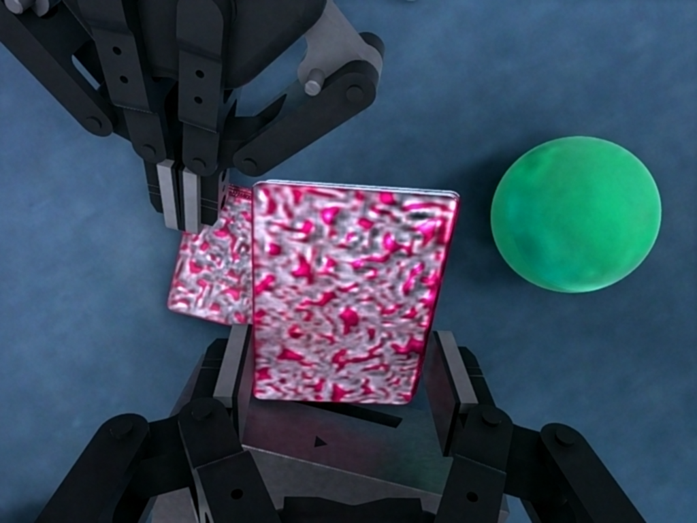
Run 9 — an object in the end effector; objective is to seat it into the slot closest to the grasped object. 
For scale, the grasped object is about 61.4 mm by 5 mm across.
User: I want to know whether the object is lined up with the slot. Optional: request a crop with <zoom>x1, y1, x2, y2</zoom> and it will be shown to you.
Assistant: <zoom>160, 100, 560, 500</zoom>
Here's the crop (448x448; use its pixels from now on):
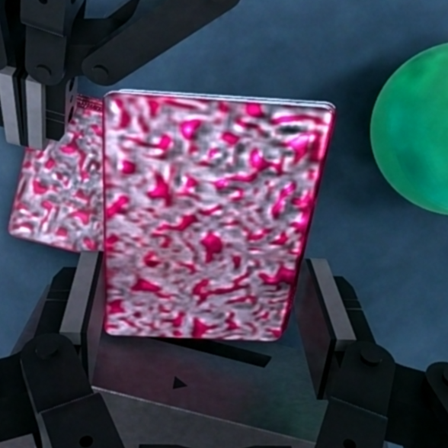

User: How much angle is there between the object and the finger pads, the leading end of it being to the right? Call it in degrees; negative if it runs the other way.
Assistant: -1

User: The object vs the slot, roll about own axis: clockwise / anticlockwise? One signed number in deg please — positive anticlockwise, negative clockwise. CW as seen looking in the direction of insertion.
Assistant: 7

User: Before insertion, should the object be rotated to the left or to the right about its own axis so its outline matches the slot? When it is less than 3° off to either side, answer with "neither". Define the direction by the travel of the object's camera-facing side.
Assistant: Left

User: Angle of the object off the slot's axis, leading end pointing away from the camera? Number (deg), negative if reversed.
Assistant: 6

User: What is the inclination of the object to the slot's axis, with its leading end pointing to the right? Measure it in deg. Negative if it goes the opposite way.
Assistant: 9

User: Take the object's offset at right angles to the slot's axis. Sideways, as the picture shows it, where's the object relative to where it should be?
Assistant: Too far right

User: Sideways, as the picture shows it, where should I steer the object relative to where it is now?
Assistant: Further left

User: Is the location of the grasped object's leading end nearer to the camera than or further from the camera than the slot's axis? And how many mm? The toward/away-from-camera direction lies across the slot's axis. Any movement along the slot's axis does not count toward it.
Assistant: Nearer, 1.7 mm

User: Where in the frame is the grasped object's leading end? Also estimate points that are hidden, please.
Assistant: [197, 335]

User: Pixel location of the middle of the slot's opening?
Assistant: [185, 340]

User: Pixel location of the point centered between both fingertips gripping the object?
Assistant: [203, 281]

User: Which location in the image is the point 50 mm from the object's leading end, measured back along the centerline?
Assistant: [210, 218]

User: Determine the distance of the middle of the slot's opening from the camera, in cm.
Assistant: 20.3 cm

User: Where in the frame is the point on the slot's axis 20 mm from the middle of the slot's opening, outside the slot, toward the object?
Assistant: [200, 297]

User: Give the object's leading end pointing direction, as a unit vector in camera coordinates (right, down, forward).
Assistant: [-0.09, 0.83, 0.55]

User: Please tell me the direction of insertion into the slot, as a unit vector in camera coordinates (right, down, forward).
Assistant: [-0.26, 0.84, 0.47]

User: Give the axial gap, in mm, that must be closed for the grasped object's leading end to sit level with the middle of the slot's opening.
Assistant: 5.6 mm

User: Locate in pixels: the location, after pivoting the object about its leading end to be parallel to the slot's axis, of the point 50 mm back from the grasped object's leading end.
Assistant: [239, 215]

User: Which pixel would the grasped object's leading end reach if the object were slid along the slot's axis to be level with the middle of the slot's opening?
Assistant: [193, 347]

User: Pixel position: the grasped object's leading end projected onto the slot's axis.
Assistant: [189, 328]
